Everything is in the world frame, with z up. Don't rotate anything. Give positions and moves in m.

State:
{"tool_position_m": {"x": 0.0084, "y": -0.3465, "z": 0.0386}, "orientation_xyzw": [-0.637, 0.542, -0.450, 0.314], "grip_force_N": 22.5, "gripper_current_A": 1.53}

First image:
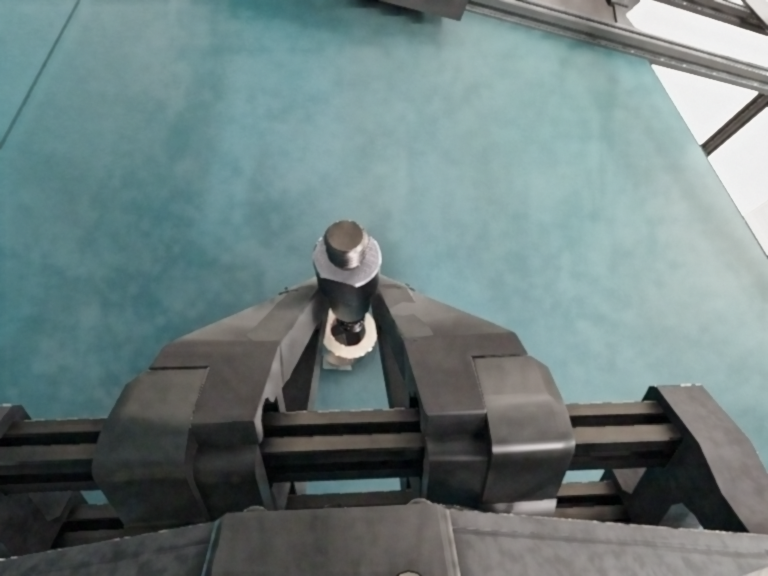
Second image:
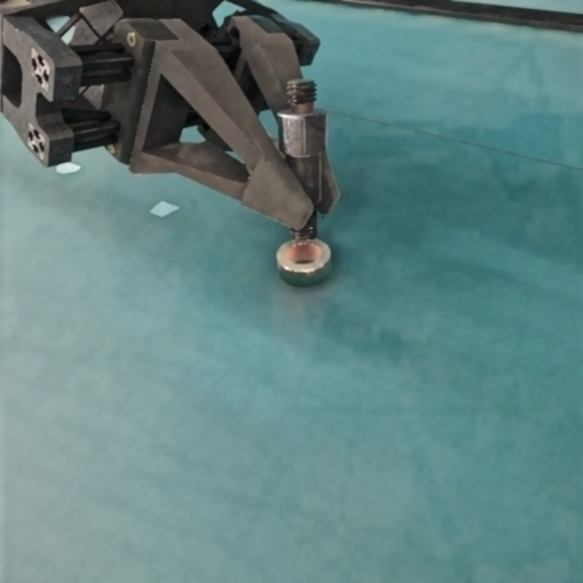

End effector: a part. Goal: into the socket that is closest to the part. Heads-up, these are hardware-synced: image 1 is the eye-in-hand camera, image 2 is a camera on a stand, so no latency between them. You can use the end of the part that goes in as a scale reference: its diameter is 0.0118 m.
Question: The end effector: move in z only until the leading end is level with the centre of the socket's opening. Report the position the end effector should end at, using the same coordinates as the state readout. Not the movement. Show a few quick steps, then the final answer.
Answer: Now at {"x": 0.0084, "y": -0.3465, "z": 0.0386}
Move by {"x": 0.0000, "y": 0.0000, "z": -0.0084}
x: 0.0084 + 0.0000 = 0.0084
y: -0.3465 + 0.0000 = -0.3465
z: 0.0386 - 0.0084 = 0.0302
Final answer: {"x": 0.0084, "y": -0.3465, "z": 0.0302}
